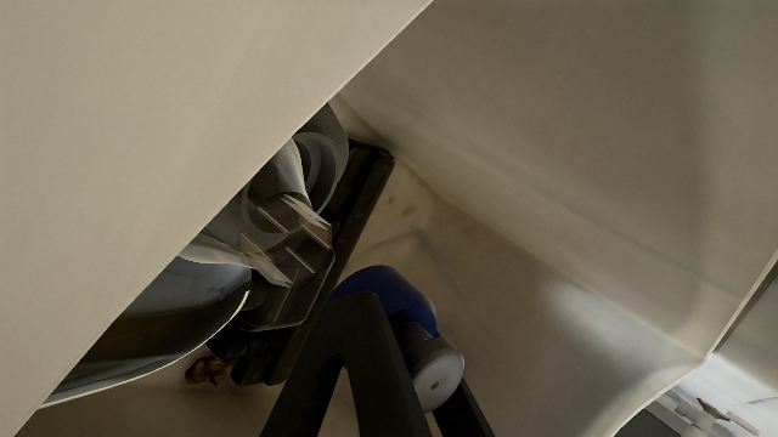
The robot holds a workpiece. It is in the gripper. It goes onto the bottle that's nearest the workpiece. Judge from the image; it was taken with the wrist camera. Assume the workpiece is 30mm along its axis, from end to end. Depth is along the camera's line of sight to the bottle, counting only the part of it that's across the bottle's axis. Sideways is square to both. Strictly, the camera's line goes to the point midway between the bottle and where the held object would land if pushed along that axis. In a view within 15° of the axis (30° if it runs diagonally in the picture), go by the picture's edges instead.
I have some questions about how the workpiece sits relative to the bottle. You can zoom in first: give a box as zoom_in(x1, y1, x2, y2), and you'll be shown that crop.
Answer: zoom_in(130, 97, 470, 437)
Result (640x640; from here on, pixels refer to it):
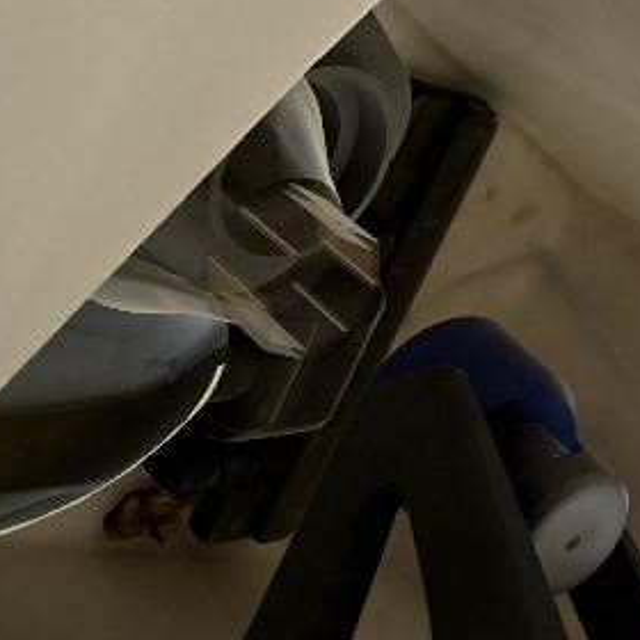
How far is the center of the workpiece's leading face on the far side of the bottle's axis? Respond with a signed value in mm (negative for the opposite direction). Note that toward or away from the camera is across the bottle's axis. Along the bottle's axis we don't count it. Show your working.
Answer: Leading end at (441, 399), bottle at (323, 295)
Gap along the axis ≈ 17.4 mm
Pushed straight on, it lands at (362, 329)
Its miss has a component of 51.8 px to the far side
Scale that way ≈ 4.03 px/mm
Offset = 51.8 / 4.03 = 12.9 mm
Answer: 12.9
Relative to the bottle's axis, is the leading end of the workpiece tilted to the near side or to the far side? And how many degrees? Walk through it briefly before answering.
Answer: If it were straight, the workpiece would be seen about 63° from end-on
It's seen about 49° from end-on
Its tail end leans 63 - 49 = 14° to the near side, so its leading end points to the far side
Answer: Far side, 14°
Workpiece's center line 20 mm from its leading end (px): (524, 489)
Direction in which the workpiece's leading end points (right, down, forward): [-0.54, -0.44, 0.72]
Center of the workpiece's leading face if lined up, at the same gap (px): (406, 369)
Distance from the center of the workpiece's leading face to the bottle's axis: 12.9 mm
